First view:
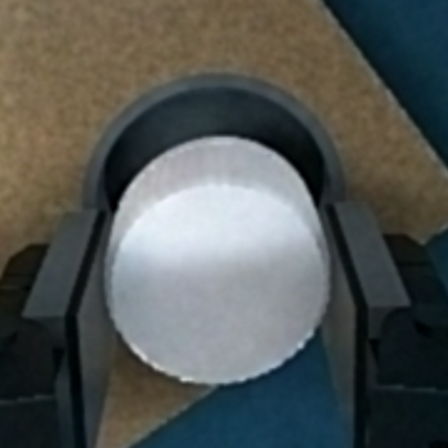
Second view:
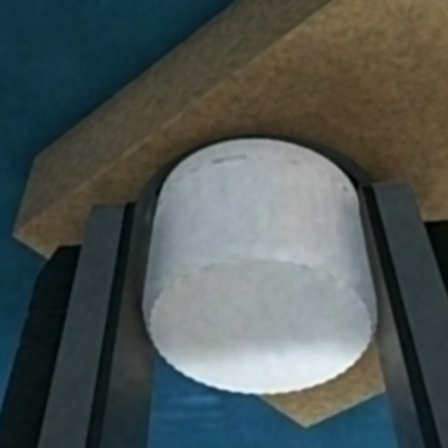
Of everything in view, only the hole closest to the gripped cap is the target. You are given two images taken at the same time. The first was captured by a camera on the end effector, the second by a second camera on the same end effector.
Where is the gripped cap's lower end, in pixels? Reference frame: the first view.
(215, 232)
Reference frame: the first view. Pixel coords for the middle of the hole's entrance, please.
(213, 200)
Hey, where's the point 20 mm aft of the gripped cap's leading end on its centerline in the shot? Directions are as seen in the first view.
(216, 284)
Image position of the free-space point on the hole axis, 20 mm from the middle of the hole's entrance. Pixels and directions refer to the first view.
(213, 249)
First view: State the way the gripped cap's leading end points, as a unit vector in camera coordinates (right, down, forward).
[-0.02, -0.24, 0.97]
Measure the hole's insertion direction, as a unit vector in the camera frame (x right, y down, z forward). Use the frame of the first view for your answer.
[-0.01, -0.25, 0.97]
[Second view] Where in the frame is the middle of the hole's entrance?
(259, 230)
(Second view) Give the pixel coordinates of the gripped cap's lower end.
(256, 213)
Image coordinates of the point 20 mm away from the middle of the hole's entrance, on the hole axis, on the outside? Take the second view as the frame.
(266, 345)
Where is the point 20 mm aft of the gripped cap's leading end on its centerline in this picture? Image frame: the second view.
(260, 329)
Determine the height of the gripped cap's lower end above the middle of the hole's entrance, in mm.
0.8 mm
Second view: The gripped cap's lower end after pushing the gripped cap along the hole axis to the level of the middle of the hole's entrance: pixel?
(255, 209)
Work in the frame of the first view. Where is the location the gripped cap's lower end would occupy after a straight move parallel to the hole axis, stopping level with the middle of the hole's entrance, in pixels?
(215, 230)
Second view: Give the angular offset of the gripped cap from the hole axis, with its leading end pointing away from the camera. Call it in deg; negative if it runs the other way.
-0.4
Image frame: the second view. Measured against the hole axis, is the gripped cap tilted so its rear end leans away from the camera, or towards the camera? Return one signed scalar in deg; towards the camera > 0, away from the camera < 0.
-0.4
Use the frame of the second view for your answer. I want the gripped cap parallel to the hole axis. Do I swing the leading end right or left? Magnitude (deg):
Left, 0.8°
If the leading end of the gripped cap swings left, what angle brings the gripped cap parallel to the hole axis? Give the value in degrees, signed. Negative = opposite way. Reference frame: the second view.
0.8
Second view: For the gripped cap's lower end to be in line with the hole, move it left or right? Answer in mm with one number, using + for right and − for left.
0.3
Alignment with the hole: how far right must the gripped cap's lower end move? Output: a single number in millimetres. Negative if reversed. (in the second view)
0.3
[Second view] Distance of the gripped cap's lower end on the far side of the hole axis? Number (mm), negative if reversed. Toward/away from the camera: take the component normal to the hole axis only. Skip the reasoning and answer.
-5.0
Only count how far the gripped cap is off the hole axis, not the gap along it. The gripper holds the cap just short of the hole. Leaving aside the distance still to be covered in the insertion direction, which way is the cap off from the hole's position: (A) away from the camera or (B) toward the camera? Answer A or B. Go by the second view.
B
